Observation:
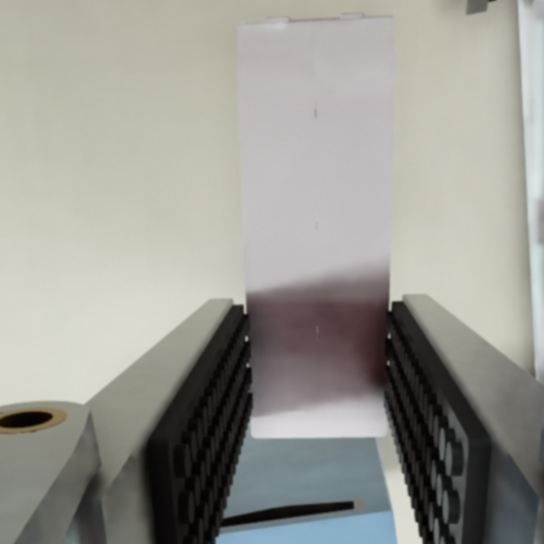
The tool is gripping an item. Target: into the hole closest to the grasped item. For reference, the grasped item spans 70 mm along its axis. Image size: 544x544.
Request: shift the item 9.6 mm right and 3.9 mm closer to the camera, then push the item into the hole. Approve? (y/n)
No. That move goes the wrong way. Swing the item's tail end 9° left and 4° closer to the camera, pivoting on its leading end. Move the item 9.6 mm left and 3.9 mm closer to the camera. Then slide it straight in.
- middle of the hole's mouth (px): [280, 512]
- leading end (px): [318, 436]
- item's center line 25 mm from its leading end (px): [317, 300]
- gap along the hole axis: 12.4 mm
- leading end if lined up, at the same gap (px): [268, 451]
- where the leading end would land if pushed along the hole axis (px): [328, 496]
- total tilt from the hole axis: 9°
